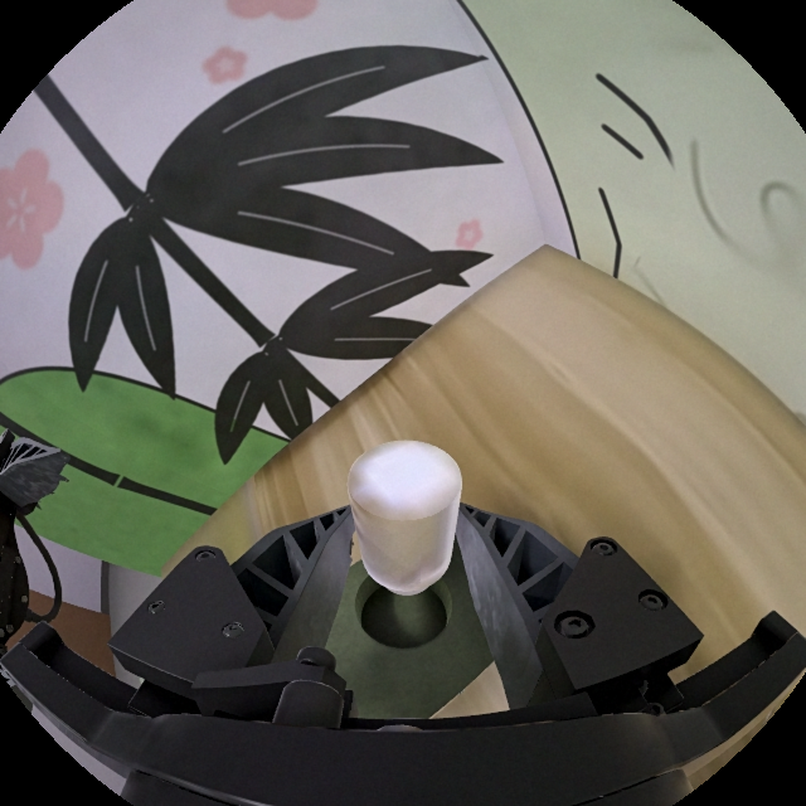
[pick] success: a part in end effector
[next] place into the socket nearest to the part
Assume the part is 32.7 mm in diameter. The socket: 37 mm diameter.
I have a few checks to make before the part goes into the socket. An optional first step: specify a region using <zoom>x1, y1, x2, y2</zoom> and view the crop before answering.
<zoom>230, 370, 550, 690</zoom>
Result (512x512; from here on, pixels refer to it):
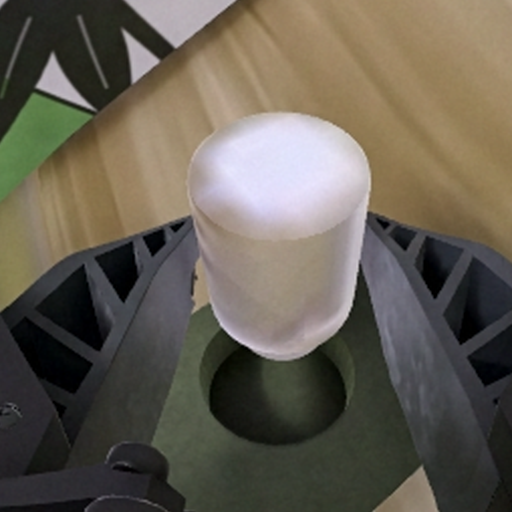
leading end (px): (282, 322)
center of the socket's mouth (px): (276, 373)
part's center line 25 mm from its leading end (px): (281, 267)
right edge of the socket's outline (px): (354, 370)
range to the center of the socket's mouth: 13.5 cm
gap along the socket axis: 1 mm
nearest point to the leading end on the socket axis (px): (276, 372)
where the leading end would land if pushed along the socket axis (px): (282, 323)
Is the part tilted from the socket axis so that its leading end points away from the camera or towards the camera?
towards
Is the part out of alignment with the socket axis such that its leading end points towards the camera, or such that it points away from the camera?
towards
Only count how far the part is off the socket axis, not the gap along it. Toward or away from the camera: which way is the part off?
Away from the camera
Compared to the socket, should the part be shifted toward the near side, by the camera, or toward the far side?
Toward the near side, 14 mm.
